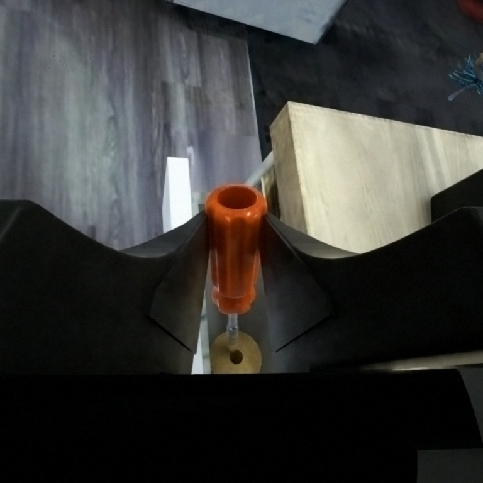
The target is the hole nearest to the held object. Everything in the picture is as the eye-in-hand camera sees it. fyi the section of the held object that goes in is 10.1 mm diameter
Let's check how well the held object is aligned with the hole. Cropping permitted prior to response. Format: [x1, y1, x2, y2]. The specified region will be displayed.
[180, 300, 280, 400]
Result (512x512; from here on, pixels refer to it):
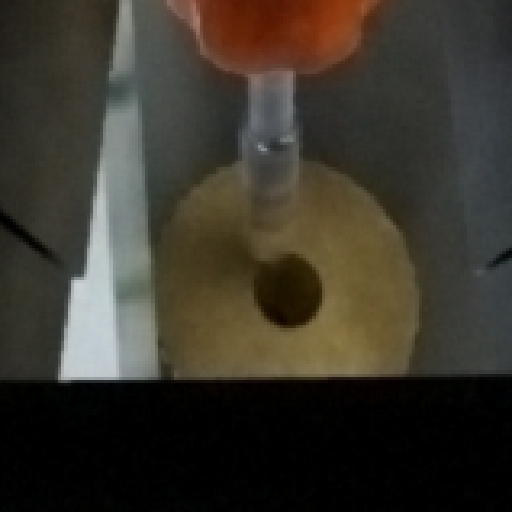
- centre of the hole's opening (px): (288, 289)
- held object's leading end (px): (267, 261)
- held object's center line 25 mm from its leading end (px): (268, 210)
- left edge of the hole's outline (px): (253, 286)
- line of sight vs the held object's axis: 19.9 deg
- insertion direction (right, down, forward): [-0.24, 0.68, 0.69]
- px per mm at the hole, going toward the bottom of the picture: 5.3
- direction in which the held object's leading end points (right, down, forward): [-0.04, 0.70, 0.72]
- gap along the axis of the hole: 1.9 mm
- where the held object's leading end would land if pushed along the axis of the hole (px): (265, 265)
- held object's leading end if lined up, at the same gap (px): (290, 286)
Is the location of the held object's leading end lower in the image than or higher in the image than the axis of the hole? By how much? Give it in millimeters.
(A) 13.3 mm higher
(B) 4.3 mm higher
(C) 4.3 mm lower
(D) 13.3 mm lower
B
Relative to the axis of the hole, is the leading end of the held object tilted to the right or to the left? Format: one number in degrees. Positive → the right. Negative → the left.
12.1
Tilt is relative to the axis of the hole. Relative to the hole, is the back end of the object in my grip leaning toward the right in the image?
No
